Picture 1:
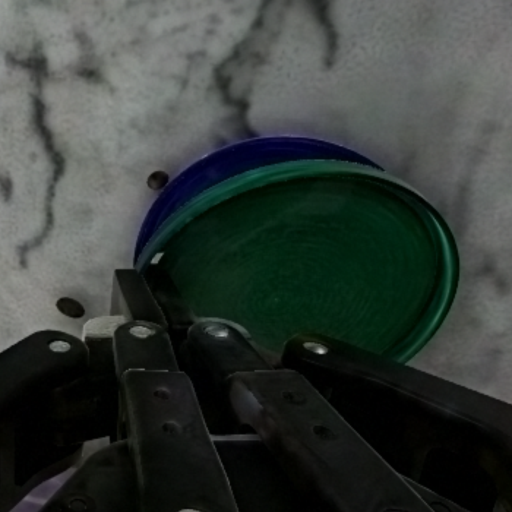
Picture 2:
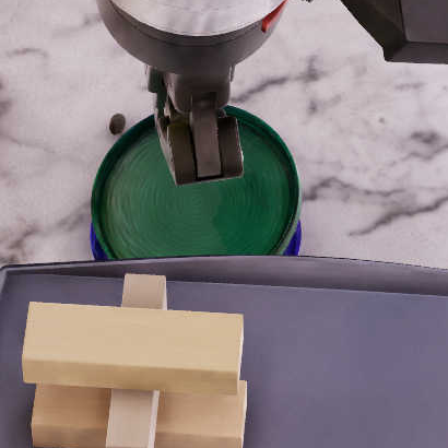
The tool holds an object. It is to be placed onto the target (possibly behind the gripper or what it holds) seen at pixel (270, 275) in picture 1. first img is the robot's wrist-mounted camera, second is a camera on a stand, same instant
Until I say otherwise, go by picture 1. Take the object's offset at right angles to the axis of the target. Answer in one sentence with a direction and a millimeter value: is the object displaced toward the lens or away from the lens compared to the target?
It is displaced 1.2 mm toward the lens.

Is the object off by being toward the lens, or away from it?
Toward the lens, 1.2 mm.

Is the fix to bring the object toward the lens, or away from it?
Away from the lens, 1.2 mm.

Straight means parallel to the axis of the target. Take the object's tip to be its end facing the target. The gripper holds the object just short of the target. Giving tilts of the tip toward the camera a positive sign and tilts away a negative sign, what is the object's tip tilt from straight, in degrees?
+18.1°

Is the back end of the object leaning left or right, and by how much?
Right, 7.1°

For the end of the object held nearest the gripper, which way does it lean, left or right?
right
